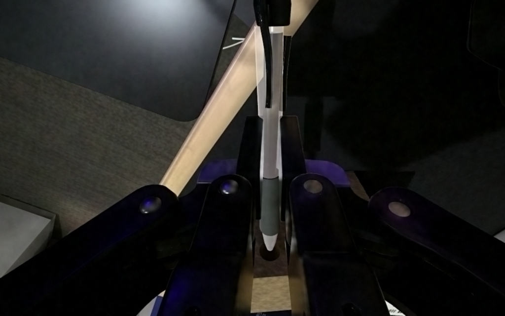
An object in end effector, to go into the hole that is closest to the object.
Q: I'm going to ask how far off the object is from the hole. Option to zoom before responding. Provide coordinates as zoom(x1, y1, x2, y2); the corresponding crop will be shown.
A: zoom(240, 160, 340, 260)
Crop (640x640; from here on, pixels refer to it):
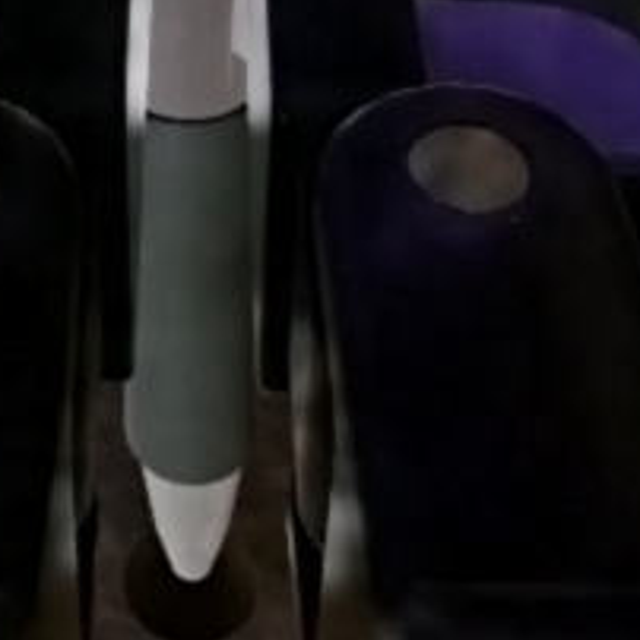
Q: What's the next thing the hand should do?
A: Swing the object's back end 6.6° closer to the camera, pivoting on its leading end. Then slide it straight in.
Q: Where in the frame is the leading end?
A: (191, 564)
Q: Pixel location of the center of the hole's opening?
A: (191, 580)
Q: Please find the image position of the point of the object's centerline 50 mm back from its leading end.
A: (194, 136)
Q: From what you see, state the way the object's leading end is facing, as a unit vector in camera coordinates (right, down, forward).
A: [0.04, 0.84, 0.54]
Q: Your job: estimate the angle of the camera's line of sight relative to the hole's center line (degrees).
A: 29.7°
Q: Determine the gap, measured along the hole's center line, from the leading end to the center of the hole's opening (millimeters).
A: 2.4 mm
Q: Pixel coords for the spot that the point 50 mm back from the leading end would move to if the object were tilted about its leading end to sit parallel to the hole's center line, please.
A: (196, 189)
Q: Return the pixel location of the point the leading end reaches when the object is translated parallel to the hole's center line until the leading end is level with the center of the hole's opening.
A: (191, 577)
